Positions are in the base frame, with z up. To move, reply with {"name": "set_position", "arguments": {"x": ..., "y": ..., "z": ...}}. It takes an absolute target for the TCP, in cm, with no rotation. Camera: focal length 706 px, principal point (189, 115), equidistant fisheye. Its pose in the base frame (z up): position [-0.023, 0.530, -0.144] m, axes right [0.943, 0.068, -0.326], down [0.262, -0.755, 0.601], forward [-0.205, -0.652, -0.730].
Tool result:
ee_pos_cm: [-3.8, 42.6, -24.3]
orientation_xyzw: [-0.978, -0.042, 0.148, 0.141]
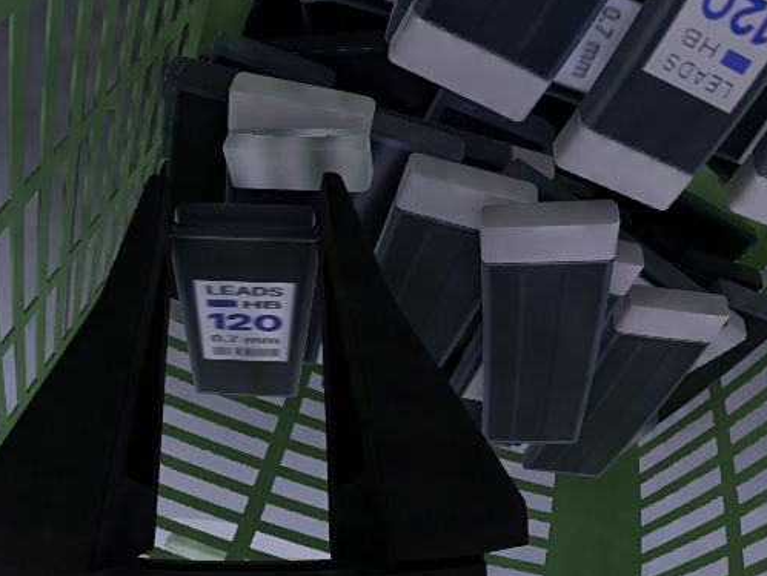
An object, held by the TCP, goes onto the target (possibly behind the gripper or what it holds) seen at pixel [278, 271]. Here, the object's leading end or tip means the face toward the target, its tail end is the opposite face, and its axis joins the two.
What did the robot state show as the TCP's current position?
[-3.8, 42.6, -24.3]
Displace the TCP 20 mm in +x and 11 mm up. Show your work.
Now at [-3.8, 42.6, -24.3]
Move by [2.0, 0.0, 1.1]
x: -3.8 + 2.0 = -1.8
y: 42.6 + 0.0 = 42.6
z: -24.3 + 1.1 = -23.2
Answer: {"name": "set_position", "arguments": {"x": -1.8, "y": 42.6, "z": -23.2}}
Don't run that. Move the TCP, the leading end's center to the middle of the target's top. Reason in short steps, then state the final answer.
Now at [-3.8, 42.6, -24.3]
Move by [0.5, 0.2, -1.2]
x: -3.8 + 0.5 = -3.3
y: 42.6 + 0.2 = 42.8
z: -24.3 - 1.2 = -25.5
Answer: {"name": "set_position", "arguments": {"x": -3.3, "y": 42.8, "z": -25.5}}
